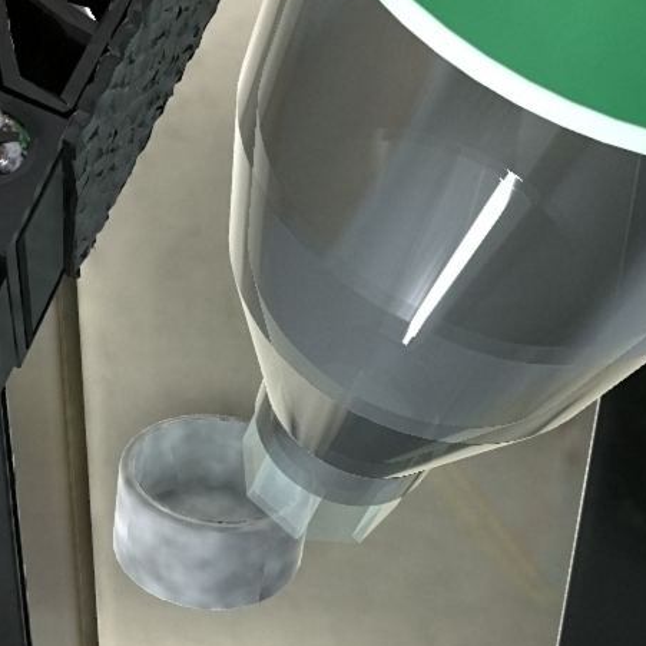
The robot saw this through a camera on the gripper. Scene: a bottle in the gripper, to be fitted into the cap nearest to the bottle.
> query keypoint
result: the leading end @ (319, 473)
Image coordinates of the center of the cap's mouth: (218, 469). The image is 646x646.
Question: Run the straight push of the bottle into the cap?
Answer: Not yet. Tilt the bottle's rear end 10° left and 19° away from the camera, pivoting on its leading end. Shift the bottle 15 mm left and 6 mm away from the camera. Then slide it straight in.
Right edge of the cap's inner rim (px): (303, 482)
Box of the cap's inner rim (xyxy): [133, 419, 302, 523]
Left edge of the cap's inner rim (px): (133, 455)
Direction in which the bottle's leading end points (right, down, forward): [-0.30, 0.58, 0.76]
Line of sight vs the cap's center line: 53°
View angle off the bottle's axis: 37°
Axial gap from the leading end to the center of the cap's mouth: 7 mm
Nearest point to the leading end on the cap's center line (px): (223, 431)
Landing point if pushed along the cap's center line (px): (312, 510)
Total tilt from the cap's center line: 21°
